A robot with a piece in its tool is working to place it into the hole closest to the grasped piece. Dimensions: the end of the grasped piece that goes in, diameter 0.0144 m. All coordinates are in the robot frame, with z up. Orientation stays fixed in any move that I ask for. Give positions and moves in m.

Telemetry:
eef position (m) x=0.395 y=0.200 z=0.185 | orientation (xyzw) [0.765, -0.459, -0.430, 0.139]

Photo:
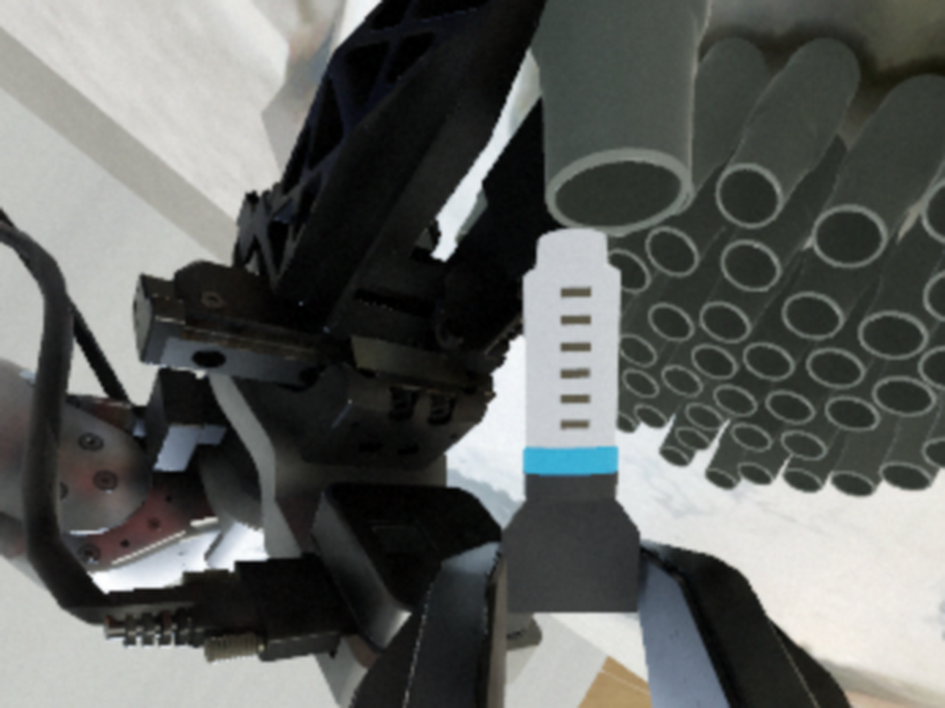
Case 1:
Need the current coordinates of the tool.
x=0.395 y=0.200 z=0.185
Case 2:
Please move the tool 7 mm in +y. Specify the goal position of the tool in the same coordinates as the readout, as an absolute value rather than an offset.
x=0.395 y=0.207 z=0.185
